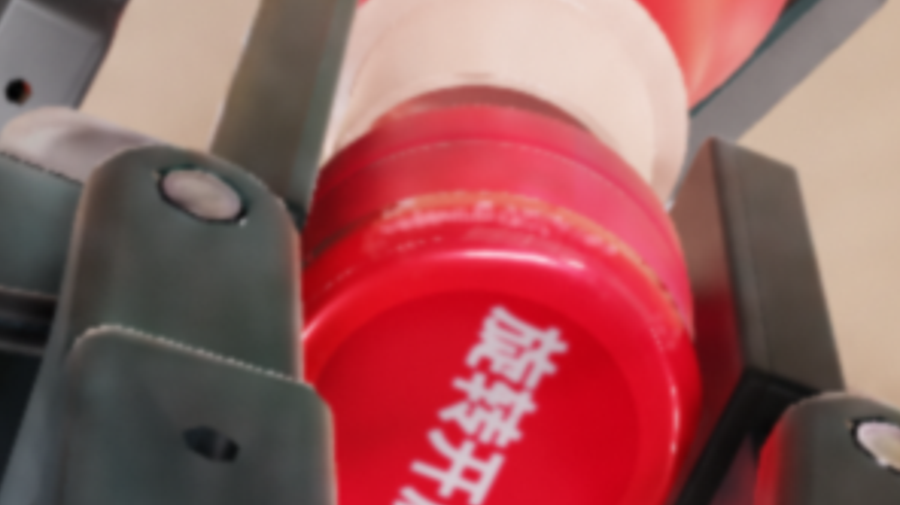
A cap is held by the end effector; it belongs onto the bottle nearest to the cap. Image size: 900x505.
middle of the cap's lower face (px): [476, 290]
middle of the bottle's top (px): [479, 226]
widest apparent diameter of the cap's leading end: 415 px
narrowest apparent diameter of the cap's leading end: 366 px
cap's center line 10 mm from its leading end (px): [474, 362]
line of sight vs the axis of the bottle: 27 deg
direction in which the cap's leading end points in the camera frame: [0.09, -0.45, 0.89]
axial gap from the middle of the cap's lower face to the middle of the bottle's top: 8.8 mm
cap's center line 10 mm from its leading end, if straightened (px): [459, 363]
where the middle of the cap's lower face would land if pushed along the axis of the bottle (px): [490, 233]
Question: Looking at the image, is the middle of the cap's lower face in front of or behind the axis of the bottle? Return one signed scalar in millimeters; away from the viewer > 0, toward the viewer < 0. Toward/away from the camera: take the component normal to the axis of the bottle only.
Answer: 0.3
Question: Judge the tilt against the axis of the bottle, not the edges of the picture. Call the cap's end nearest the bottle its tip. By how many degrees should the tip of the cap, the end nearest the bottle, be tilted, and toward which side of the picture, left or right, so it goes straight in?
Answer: 5° to the right
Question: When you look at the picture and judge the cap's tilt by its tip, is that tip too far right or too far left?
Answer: The tip is too far left.
